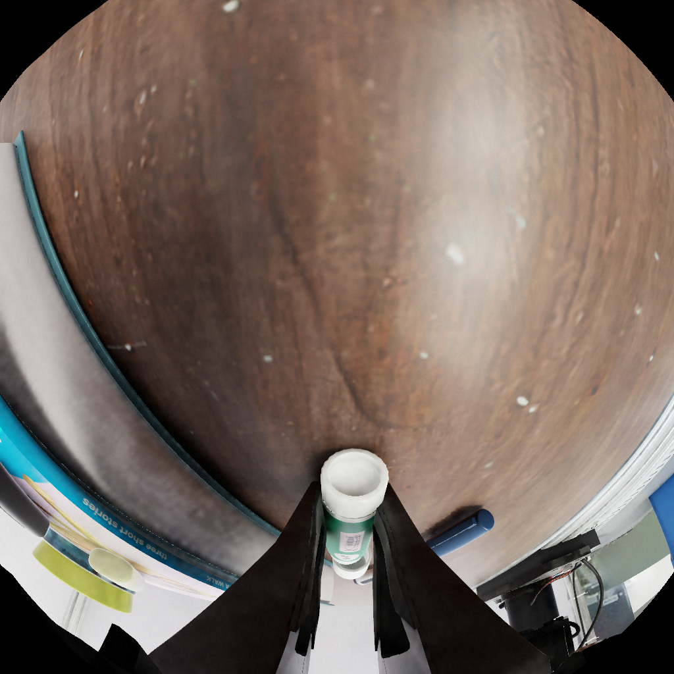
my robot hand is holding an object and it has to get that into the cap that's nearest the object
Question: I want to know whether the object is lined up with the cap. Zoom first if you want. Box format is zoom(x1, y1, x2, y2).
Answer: zoom(290, 510, 390, 610)
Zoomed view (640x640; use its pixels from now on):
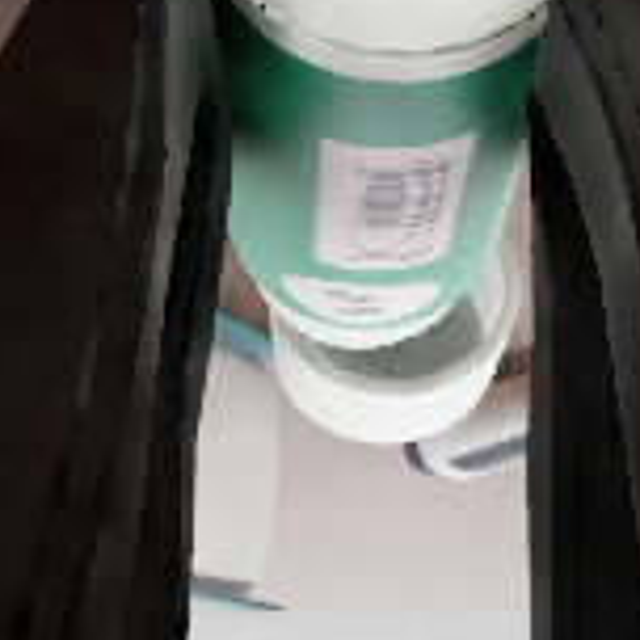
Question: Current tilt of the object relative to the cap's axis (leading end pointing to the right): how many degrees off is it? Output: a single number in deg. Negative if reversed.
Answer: 0
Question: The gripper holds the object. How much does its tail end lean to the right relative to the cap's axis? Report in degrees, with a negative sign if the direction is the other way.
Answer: 0
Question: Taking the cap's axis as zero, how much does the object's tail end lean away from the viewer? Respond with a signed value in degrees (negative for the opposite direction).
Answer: 0
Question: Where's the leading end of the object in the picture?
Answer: (359, 263)
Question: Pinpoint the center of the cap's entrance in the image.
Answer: (395, 284)
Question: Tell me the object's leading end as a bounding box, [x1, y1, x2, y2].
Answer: [260, 179, 457, 350]
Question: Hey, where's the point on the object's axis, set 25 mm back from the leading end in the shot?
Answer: (371, 158)
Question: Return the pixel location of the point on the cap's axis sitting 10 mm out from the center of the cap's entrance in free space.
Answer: (401, 248)
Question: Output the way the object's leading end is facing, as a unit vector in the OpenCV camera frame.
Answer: [-0.01, 0.87, 0.49]
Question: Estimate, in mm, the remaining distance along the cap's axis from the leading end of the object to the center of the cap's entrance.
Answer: 4.4 mm
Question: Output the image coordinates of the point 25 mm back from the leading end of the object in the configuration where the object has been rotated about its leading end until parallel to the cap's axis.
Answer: (369, 158)
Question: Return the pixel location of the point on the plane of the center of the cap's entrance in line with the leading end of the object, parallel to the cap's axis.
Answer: (357, 279)
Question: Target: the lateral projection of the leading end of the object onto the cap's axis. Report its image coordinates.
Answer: (398, 269)
